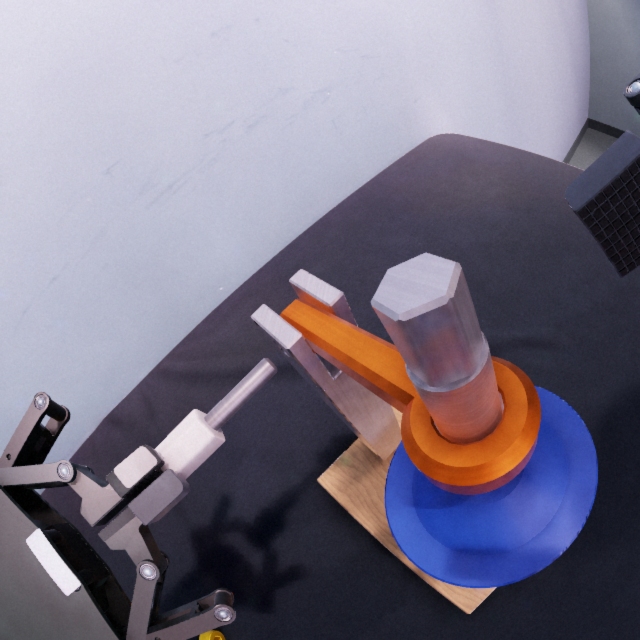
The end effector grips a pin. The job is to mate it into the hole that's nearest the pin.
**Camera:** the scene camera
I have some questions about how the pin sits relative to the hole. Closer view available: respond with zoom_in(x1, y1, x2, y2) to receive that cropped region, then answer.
zoom_in(200, 330, 330, 460)
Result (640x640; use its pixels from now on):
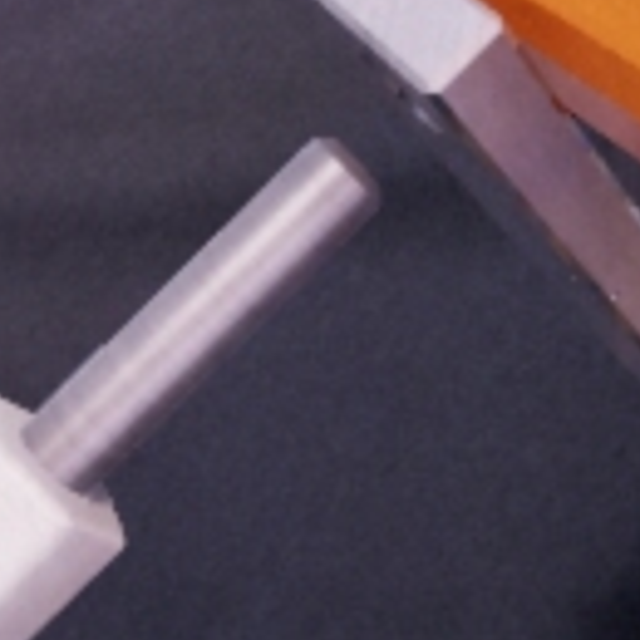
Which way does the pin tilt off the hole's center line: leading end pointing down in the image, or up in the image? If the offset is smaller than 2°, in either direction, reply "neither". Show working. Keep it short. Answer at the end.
Leading end at (357, 162)
30 mm back along its center line: (33, 482)
If it were straight, that would be at (34, 482)
The difference has a component of 1.0 px up in the image
At about 15.59 px/mm, that's 1.0 / 15.59 = 0.1 mm
Its tail end leans asin(0.1 / 30) = 0° that way
Answer: neither
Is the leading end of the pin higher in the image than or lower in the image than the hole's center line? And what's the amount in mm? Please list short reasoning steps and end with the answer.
Leading end at (357, 162), hole at (402, 91)
Gap along the axis ≈ 5.1 mm
Pushed straight in, it lands at (414, 106)
Its miss has a component of 18.5 px down in the image
Scale that way ≈ 15.8 px/mm
Offset = 18.5 / 15.8 = 1.2 mm
Answer: 1.2 mm lower
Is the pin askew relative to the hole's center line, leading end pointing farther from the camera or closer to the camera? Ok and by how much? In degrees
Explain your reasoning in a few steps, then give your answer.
If it were straight, the pin would be seen about 90° from end-on
It's seen about 89° from end-on
Its tail end leans 90 - 89 = 1° closer to the camera, so its leading end points farther from the camera
Answer: 1° farther
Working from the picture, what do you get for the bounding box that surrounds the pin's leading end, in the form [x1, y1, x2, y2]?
[324, 128, 390, 195]
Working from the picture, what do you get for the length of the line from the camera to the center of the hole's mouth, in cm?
9.8 cm
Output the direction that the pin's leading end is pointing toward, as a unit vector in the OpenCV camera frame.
[0.69, -0.69, 0.21]
